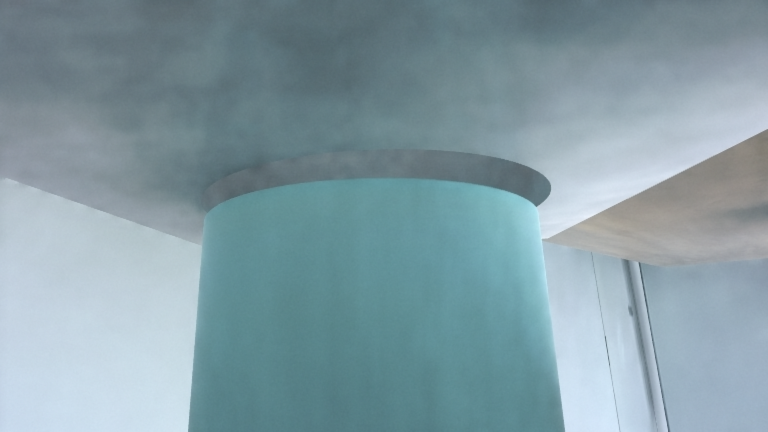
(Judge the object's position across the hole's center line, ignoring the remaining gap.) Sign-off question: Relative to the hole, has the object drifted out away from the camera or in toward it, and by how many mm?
Out away from the camera, 3.4 mm
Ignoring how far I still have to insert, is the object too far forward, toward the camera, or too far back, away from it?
It's too far back.
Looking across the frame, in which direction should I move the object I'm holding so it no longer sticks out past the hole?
To the right.
